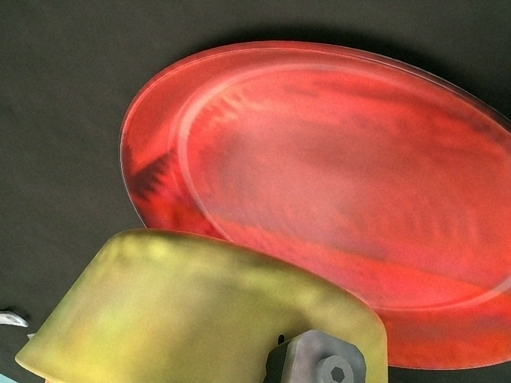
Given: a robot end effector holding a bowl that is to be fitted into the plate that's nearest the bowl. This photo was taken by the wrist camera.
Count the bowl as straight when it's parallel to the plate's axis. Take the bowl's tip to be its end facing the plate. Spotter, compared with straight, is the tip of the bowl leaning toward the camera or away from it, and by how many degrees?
Toward the camera, 16°
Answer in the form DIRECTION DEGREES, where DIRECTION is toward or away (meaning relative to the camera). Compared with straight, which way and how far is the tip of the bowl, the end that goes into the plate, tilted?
toward 16
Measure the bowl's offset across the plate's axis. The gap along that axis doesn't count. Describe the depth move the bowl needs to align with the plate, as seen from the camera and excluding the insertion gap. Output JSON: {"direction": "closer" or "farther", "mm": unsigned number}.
{"direction": "farther", "mm": 17.0}
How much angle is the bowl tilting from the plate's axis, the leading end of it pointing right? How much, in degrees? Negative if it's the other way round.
-6
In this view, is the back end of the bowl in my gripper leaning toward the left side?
No
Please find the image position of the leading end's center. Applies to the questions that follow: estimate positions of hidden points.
(248, 277)
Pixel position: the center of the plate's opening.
(322, 248)
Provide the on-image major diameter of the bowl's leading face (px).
256 px
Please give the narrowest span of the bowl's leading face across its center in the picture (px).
53 px
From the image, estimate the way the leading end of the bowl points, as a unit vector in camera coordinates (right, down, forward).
[0.31, -0.88, 0.35]
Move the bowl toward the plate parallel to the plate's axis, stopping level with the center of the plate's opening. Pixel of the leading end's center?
(283, 204)
